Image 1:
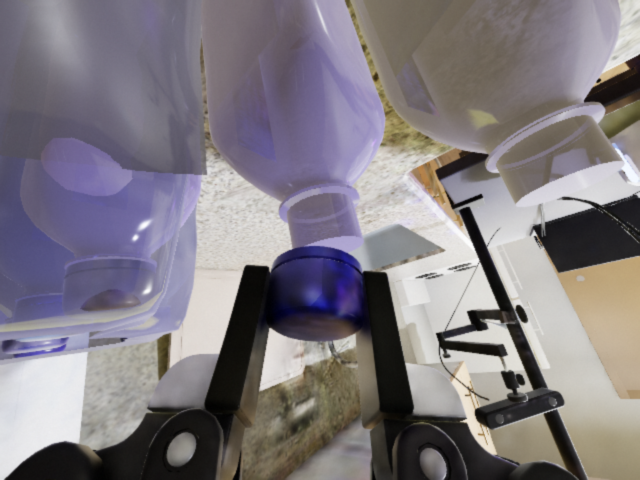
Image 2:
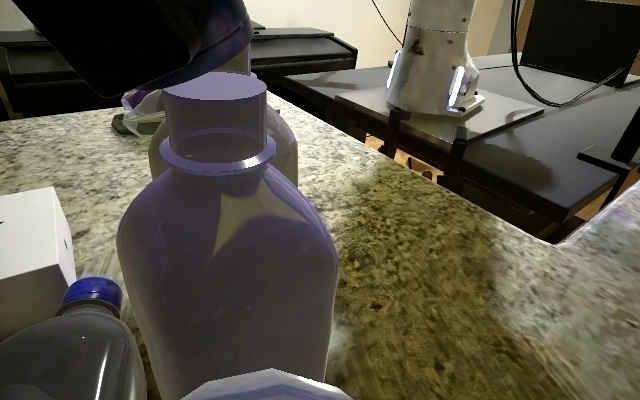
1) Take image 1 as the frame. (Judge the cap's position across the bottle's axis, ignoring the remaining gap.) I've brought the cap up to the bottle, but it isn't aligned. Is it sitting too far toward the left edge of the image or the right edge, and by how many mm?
The left edge, 5.8 mm
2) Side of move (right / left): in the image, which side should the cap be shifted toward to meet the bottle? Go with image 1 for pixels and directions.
Right
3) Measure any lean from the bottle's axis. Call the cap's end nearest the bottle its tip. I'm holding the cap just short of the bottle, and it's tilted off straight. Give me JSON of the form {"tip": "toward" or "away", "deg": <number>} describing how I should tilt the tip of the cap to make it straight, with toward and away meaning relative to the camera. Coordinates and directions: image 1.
{"tip": "toward", "deg": 20}
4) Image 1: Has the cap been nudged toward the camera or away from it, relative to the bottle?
Toward it
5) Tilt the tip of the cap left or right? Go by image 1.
Left
